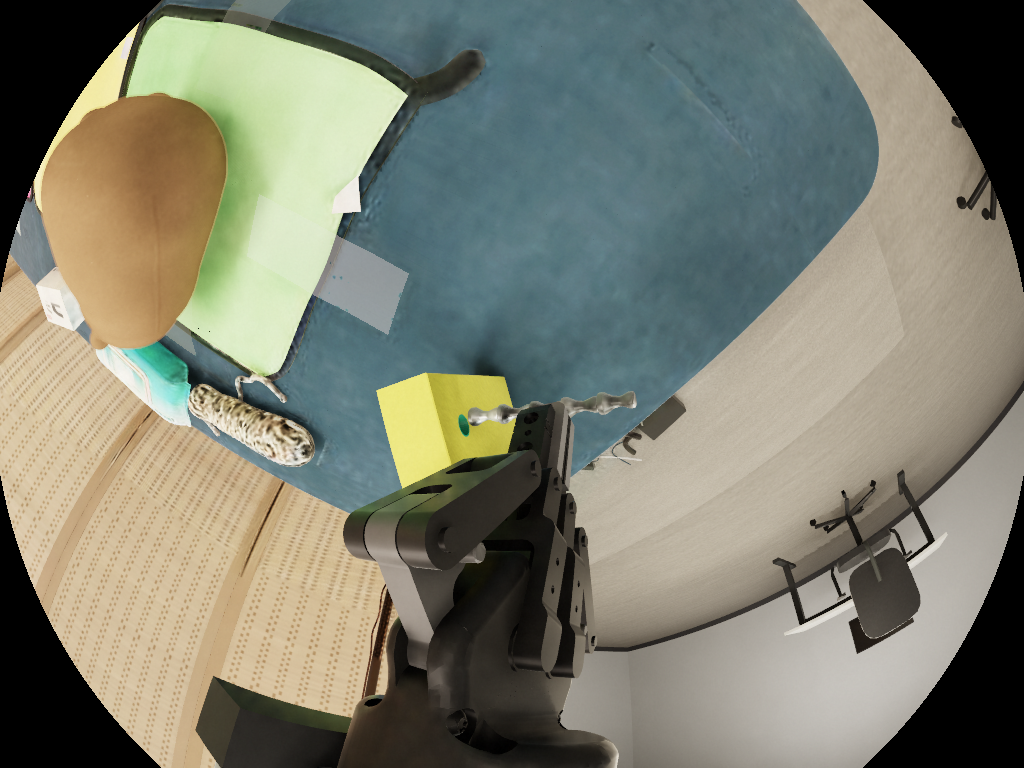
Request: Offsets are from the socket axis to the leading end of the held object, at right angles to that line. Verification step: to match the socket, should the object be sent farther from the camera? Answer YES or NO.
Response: YES
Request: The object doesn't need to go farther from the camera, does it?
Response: Yes, it does.
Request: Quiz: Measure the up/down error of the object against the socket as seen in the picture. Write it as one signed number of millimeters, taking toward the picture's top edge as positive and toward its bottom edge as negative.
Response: +3.1 mm
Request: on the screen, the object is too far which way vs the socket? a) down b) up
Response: b
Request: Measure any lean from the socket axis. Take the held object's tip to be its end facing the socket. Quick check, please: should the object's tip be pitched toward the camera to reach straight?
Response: Yes
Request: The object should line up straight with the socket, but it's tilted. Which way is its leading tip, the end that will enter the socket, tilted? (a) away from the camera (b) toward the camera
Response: a
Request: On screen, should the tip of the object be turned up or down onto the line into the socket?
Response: down
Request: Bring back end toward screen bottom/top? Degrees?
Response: Toward screen top, 8°
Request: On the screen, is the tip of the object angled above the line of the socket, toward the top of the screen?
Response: Yes
